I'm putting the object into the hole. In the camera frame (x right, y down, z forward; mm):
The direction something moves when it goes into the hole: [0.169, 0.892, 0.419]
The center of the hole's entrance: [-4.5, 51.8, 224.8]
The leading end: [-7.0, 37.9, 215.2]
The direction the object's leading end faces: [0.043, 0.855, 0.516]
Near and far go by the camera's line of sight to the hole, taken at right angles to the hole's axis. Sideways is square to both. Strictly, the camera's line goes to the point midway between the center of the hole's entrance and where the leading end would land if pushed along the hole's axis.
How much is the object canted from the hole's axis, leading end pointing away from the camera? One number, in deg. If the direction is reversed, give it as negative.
7
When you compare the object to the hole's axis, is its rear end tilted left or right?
right
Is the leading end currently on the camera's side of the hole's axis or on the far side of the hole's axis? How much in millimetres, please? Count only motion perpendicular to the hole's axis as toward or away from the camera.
camera's side, 2.8 mm
